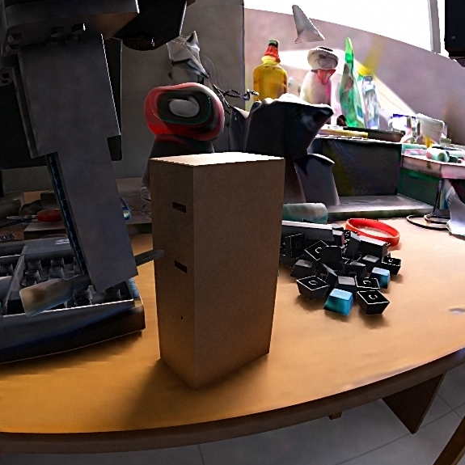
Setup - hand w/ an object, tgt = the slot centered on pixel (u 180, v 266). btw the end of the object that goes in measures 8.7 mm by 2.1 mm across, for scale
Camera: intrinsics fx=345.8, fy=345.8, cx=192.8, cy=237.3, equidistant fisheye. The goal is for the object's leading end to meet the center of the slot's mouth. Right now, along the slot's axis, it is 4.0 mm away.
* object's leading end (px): [162, 251]
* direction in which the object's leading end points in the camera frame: [0.80, -0.29, 0.53]
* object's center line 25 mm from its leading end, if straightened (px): [105, 265]
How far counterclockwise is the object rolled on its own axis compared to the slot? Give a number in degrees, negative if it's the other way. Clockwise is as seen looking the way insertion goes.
5
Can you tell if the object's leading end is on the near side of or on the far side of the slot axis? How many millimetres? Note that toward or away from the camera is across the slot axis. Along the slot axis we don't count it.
far side, 4.7 mm
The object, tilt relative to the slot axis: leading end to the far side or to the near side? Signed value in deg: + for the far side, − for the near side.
-1
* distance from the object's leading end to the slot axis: 9.3 mm
